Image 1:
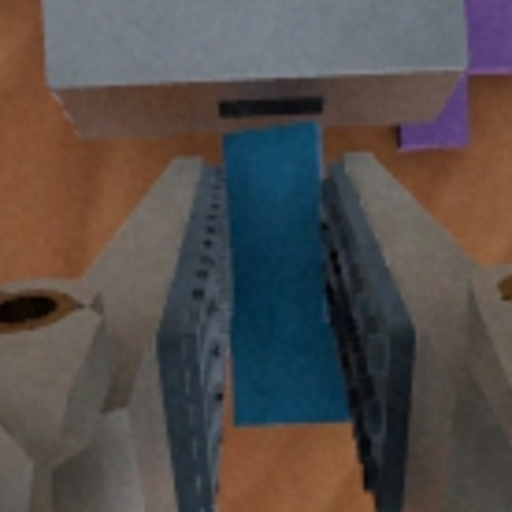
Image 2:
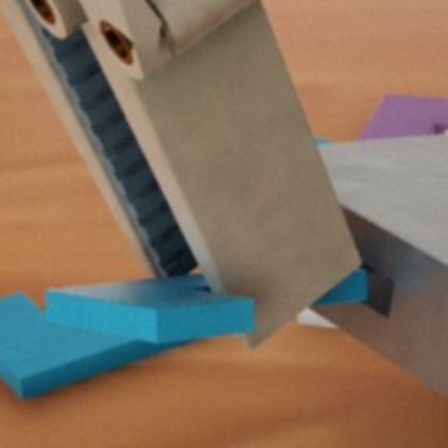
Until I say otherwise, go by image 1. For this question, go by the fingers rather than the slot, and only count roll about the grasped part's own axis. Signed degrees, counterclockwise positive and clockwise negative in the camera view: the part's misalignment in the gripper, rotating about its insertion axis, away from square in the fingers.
15.8°
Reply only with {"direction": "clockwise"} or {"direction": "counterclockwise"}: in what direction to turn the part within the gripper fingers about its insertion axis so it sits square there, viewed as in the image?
{"direction": "clockwise"}
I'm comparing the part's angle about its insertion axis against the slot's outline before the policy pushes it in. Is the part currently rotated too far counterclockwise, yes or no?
Yes.
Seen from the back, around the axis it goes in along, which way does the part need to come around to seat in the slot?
Clockwise
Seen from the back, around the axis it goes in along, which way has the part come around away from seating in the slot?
Counterclockwise
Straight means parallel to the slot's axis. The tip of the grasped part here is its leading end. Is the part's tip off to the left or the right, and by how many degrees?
The right, 1.6°
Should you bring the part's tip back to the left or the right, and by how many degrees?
The left, 1.6°
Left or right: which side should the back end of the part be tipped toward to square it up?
Right
